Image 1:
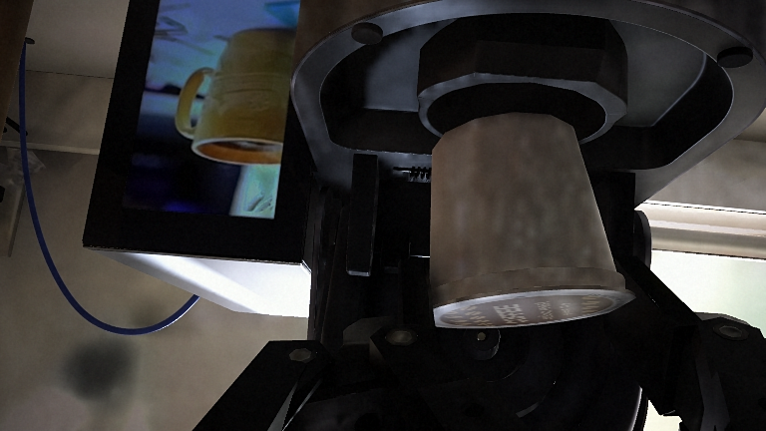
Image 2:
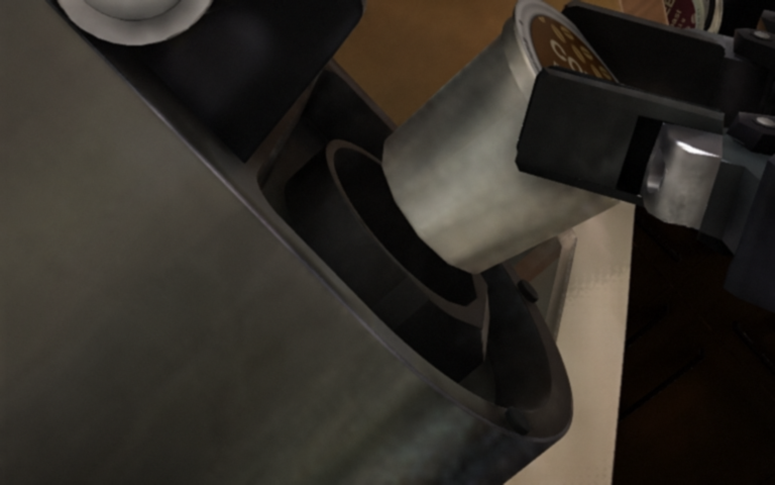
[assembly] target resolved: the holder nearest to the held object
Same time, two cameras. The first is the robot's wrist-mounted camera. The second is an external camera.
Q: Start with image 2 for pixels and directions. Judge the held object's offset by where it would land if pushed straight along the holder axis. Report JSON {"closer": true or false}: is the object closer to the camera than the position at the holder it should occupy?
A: {"closer": false}
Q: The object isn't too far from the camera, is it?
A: Yes, it is.
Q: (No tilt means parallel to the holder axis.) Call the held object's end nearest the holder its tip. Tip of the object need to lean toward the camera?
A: Yes
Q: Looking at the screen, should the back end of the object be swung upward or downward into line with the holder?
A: upward
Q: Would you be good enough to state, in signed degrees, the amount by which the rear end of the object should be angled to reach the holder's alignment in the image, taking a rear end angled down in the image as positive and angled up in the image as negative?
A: -5°
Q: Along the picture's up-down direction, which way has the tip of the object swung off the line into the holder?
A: Upward
